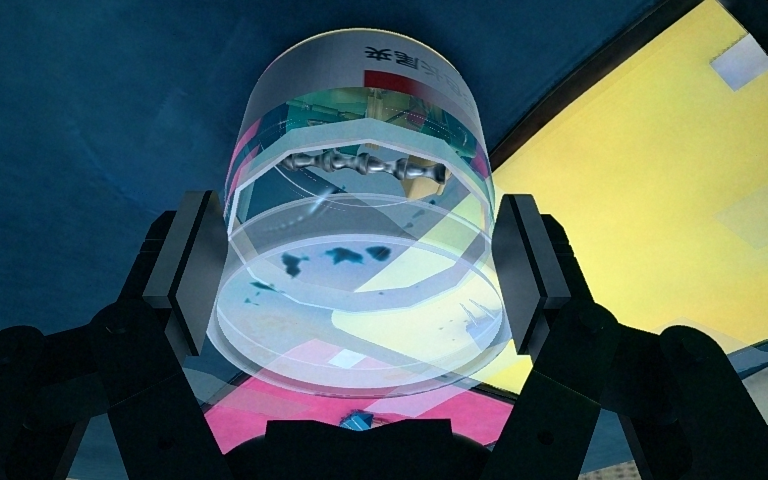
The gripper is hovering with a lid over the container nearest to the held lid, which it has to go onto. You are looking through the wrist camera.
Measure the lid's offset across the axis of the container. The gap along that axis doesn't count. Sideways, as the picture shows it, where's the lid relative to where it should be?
Too far right
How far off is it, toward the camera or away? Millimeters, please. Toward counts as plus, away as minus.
-6.9 mm
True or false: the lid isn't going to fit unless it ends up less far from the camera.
True
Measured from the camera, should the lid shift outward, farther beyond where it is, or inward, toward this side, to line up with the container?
Inward
